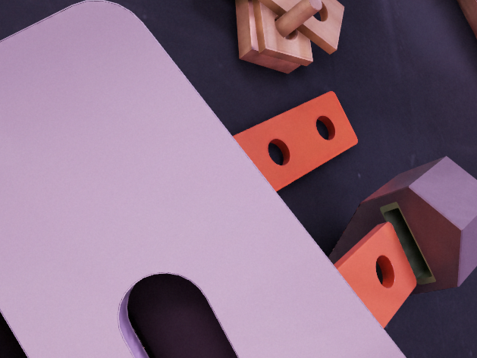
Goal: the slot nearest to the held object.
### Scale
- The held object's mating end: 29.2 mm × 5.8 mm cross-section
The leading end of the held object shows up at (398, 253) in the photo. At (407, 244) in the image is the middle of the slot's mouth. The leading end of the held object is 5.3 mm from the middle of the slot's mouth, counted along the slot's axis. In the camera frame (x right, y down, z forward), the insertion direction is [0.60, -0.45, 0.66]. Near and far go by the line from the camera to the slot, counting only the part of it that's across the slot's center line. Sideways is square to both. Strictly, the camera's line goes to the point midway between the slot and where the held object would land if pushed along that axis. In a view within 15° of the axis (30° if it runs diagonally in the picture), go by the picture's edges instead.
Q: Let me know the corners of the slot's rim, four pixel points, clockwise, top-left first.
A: (383, 212), (398, 207), (432, 276), (416, 279)
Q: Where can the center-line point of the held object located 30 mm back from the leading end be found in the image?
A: (366, 287)
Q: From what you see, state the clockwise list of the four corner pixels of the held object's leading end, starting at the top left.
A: (378, 223), (390, 220), (418, 282), (406, 284)
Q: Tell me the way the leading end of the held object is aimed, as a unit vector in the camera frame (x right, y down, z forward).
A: [0.51, -0.40, 0.76]
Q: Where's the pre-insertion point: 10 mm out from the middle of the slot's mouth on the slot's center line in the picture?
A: (395, 255)
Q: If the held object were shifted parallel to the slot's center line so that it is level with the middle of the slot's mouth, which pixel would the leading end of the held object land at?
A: (405, 247)
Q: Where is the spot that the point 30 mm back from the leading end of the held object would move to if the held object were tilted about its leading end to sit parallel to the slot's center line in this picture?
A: (358, 290)
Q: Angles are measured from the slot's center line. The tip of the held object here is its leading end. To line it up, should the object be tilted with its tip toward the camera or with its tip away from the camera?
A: Tilt it 8.2° with its tip toward the camera.
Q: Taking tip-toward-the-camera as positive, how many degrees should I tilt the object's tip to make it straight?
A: 8.2 degrees
